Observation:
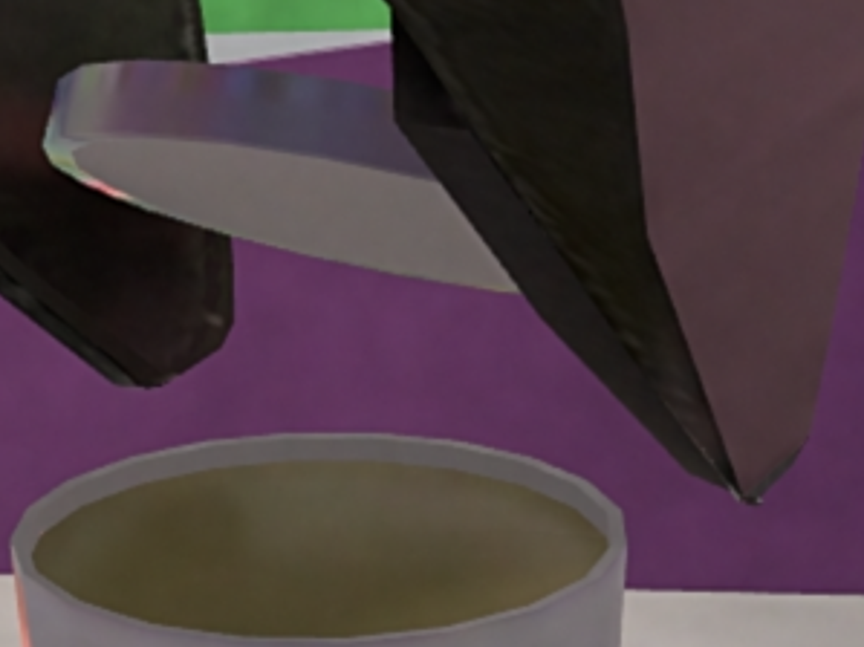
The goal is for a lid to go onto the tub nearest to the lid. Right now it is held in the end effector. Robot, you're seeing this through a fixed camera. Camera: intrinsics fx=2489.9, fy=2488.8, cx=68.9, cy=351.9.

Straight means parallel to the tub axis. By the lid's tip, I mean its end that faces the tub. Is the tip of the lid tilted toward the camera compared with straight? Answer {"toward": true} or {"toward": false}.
{"toward": true}
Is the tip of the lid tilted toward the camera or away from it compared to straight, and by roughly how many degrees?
Toward the camera, 22°
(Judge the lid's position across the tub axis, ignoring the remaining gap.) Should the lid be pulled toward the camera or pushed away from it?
pulled
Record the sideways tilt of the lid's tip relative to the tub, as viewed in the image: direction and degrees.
Left, 14°
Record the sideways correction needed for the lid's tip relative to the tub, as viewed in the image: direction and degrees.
Right, 14°
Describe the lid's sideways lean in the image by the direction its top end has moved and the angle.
Right, 14°
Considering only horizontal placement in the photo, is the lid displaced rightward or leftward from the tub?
It's displaced rightward.
